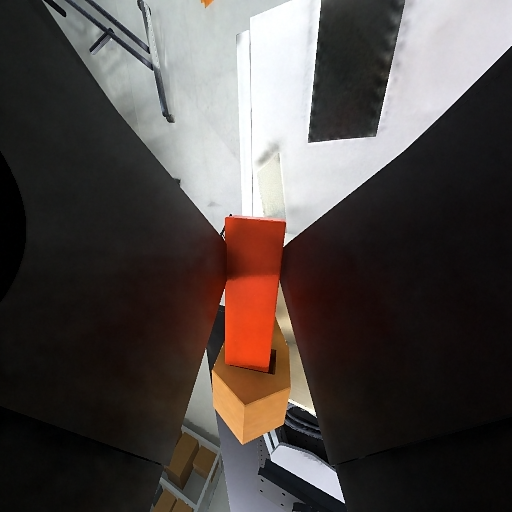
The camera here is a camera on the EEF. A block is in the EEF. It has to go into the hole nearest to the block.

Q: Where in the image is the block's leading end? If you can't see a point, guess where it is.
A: (248, 356)

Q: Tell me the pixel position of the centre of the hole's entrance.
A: (254, 357)

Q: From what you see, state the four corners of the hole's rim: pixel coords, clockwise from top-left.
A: (236, 342), (276, 349), (275, 375), (228, 365)

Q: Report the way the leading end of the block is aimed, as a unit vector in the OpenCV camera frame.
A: [-0.06, 0.95, 0.32]

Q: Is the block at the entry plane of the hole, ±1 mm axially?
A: Yes

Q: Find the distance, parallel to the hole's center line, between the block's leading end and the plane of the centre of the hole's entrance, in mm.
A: 0.6 mm

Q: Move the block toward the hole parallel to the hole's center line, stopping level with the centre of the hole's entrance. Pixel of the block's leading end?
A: (248, 357)

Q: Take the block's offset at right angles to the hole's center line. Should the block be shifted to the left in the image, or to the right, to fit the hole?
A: It should be shifted to the right.

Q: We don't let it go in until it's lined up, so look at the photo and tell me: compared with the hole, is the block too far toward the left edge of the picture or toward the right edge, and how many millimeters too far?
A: Toward the left edge, 3.7 mm

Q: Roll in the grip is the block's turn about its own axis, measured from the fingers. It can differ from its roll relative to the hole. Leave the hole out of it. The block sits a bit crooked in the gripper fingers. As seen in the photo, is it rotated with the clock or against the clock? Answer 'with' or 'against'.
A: with

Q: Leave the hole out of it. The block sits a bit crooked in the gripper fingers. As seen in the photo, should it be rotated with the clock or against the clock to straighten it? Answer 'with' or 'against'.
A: against

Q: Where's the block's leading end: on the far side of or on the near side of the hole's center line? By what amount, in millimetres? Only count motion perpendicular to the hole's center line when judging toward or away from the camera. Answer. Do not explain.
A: 0.7 mm to the near side

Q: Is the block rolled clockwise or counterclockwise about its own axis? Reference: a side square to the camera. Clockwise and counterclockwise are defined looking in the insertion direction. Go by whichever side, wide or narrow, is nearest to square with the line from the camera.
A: Clockwise
